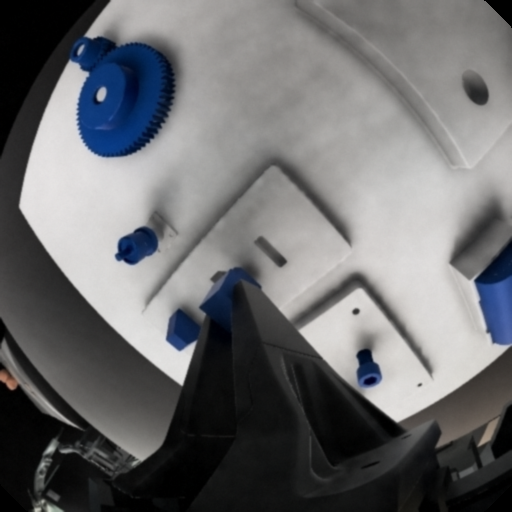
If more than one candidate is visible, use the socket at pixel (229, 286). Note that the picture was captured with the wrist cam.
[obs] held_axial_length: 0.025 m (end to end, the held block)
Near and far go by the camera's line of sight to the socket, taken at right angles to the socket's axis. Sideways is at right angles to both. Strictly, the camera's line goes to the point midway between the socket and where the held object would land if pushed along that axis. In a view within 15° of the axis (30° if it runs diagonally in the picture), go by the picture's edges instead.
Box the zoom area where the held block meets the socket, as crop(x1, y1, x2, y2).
crop(200, 210, 330, 340)
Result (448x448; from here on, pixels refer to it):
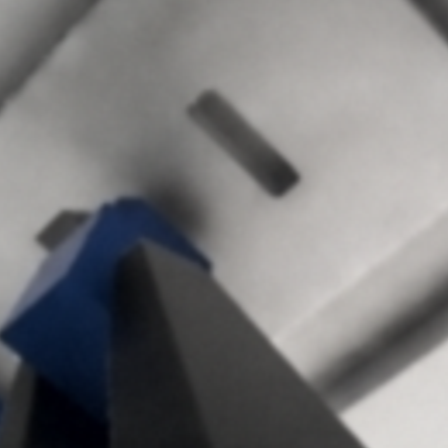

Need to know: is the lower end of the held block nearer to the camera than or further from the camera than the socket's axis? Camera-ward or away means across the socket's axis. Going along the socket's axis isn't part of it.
Nearer

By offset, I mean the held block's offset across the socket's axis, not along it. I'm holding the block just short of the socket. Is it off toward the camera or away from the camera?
It's off toward the camera.

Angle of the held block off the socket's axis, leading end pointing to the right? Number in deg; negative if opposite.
-2

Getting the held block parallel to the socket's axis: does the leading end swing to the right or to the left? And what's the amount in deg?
Right, 2°

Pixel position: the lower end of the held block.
[156, 249]

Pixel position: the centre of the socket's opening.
[103, 262]

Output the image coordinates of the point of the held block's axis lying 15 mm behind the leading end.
[129, 316]

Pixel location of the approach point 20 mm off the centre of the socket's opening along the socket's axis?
[57, 344]

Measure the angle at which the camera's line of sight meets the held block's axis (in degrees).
33°

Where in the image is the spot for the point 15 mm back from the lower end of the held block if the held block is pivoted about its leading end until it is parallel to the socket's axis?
[127, 312]

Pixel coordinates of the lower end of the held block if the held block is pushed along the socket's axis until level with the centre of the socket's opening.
[163, 232]
